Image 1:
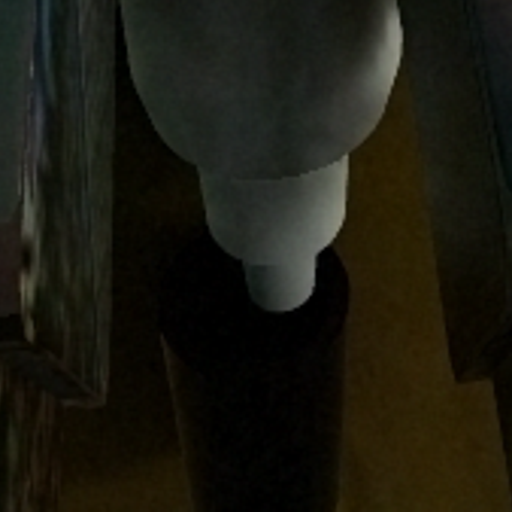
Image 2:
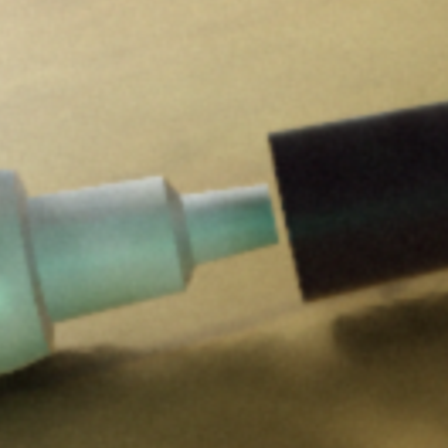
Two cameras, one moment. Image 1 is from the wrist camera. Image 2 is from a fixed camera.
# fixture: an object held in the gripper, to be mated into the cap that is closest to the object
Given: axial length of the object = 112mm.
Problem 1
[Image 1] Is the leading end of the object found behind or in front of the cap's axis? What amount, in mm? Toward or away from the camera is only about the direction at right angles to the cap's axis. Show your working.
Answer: Image 1: leading end at (281, 282), cap at (254, 295)
Image 2: leading end at (273, 214), cap at (285, 218)
Let g be the gap along the axis, d the offset away from image 1's camera, and s the offset to the right in image 1
s ≈ 2.0 mm
In image 1 it looks 0.6 mm out along the axis: 0.6 g + 0.8 d - 0.01 s = 0.6
In image 2 it looks 0.9 mm out along the axis: 1.0 g + 0.01 d + 0.01 s = 0.9
Solving: g = 0.9 mm, d = 0.1 mm
Answer: Behind, 0.1 mm

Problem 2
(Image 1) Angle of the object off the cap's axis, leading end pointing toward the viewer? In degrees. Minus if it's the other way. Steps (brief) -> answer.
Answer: Leading end at (281, 282)
20 mm back along its center line: (269, 89)
If it were straight, that would be at (272, 86)
The difference has a component of 2.8 px toward the viewer
At about 10.82 px/mm, that's 2.8 / 10.82 = 0.3 mm
Its tail end leans asin(0.3 / 20) = 1° that way, so its leading end points away from the viewer
Answer: -1
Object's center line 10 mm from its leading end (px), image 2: (155, 237)
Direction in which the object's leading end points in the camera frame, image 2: [0.98, -0.20, -0.03]
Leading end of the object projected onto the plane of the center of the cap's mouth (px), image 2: (283, 211)
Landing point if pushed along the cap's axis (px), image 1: (281, 290)
